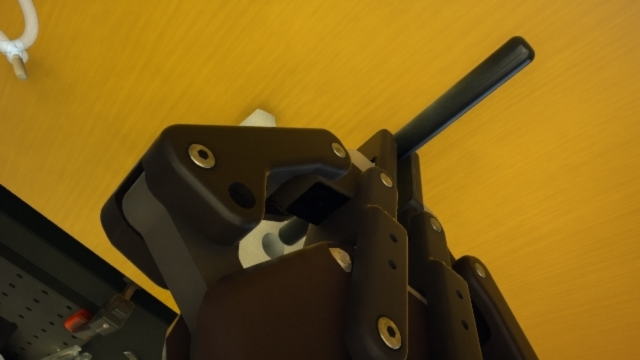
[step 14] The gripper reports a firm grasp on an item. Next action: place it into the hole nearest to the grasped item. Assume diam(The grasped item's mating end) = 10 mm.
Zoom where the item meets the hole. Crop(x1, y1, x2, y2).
crop(230, 190, 330, 290)
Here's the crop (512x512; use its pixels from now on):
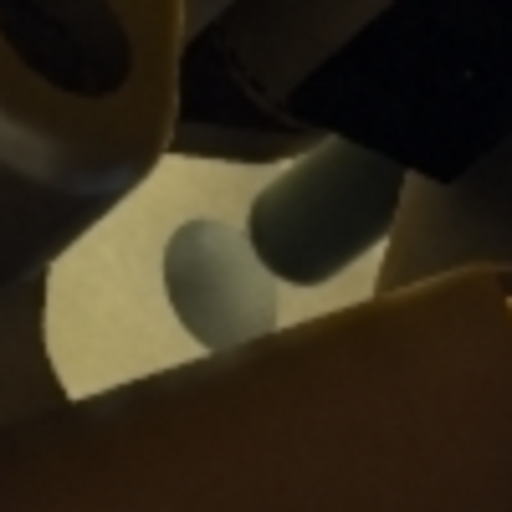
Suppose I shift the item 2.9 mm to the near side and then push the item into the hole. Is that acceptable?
No. Tilt the item's back end 7 degrees toward the bottom of the picture and 3 degrees to the near side, pivoting on its leading end. Then make that move, and push it straight in.
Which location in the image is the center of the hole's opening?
[222, 287]
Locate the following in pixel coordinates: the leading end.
[278, 248]
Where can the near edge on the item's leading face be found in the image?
[248, 264]
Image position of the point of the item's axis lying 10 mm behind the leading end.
[350, 191]
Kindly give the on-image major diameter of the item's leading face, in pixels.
104
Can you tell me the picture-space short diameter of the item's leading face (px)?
66
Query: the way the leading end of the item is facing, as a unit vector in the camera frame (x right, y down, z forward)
[-0.65, 0.55, 0.51]
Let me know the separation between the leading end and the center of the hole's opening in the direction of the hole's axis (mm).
5.5
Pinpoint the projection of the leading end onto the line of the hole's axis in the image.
[262, 264]
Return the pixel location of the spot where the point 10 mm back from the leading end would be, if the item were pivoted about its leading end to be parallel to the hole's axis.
[354, 205]
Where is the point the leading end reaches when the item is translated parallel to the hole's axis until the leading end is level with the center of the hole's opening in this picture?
[238, 271]
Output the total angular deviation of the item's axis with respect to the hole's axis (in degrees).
8
